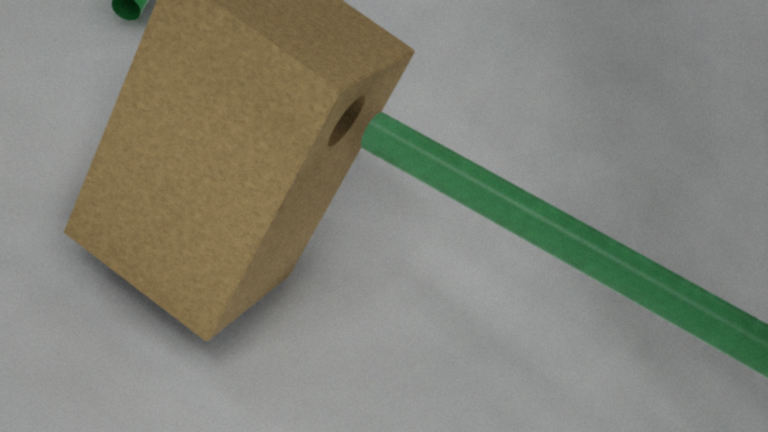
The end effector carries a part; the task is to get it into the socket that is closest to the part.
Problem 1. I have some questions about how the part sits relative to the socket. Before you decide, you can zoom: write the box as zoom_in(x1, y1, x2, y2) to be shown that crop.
zoom_in(280, 30, 490, 240)
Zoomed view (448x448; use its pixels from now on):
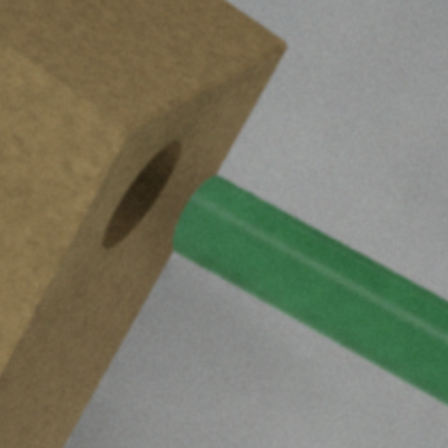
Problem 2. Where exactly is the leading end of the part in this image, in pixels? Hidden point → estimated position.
(198, 214)
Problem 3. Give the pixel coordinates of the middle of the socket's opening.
(142, 195)
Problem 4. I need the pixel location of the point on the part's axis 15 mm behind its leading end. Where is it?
(337, 294)
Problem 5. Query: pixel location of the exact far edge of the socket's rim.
(154, 203)
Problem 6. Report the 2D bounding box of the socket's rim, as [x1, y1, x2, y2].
[102, 140, 181, 248]
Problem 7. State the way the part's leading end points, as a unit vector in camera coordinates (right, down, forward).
[-0.82, -0.49, 0.30]
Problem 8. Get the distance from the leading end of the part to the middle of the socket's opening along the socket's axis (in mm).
6
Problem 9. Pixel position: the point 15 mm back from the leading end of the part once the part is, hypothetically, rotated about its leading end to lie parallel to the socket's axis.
(333, 310)
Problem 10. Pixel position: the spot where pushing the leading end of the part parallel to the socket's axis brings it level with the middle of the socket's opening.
(146, 178)
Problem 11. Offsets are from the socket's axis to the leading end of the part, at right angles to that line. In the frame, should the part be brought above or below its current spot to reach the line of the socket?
Below
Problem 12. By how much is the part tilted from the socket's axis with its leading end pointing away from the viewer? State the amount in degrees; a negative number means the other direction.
9
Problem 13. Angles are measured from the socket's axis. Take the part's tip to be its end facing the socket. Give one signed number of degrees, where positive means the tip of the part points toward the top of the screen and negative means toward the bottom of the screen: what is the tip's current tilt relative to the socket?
-5
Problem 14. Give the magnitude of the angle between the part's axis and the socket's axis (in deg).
10
